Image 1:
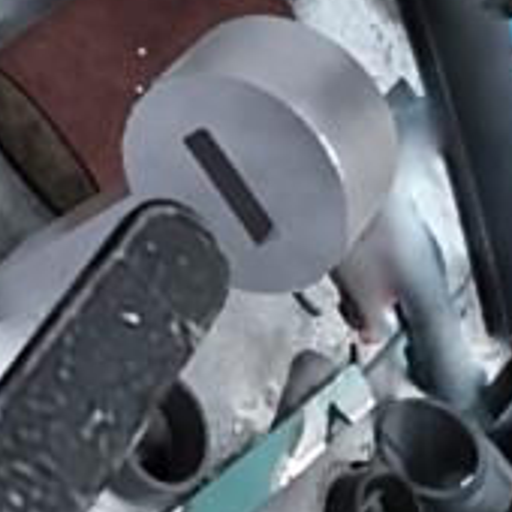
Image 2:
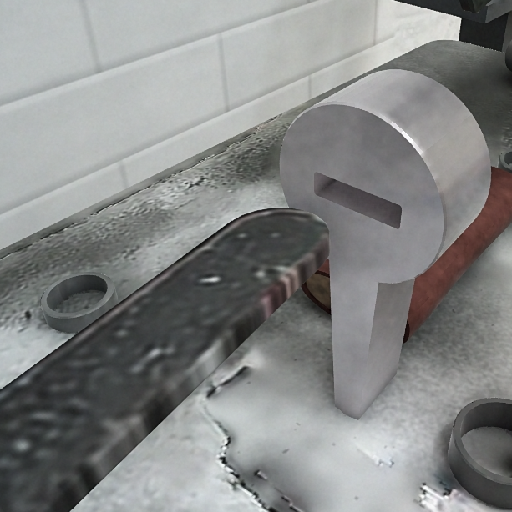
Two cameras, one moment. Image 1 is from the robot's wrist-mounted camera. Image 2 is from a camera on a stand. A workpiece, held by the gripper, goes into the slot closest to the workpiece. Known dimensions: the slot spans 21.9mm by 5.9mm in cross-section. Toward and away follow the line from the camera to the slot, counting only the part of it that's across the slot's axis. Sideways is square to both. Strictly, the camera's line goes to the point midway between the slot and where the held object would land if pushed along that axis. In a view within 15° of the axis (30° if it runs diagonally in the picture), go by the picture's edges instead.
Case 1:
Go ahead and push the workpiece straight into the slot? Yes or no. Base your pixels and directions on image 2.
No. Tilt the workpiece's back end 2° toward the top of the picture and 4° away from the viewer, pivoting on its leading end. Twist it 6° clockwise, as seen from its back end. Move the workpiece 3 mm toward the bottom of the picture and 2 mm away from the viewer. Then slide it straight in.
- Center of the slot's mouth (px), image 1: [232, 187]
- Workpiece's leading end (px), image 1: [199, 225]
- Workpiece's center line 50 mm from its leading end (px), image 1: [43, 444]
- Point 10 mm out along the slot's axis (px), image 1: [203, 218]
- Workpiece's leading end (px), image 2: [304, 217]
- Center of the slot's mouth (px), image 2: [356, 199]
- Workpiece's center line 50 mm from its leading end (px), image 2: [93, 394]
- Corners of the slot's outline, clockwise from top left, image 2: [314, 170], [402, 206], [399, 230], [314, 194]
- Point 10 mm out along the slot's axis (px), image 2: [327, 222]
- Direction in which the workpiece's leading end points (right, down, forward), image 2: [0.47, -0.51, 0.72]
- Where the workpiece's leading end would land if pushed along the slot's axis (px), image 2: [352, 182]
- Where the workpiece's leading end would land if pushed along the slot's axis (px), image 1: [245, 174]
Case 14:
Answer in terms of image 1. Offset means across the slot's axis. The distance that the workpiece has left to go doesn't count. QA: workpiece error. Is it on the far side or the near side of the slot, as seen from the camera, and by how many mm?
Near side, 4 mm
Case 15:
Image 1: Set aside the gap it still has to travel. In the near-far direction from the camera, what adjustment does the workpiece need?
Move it farther from the camera.
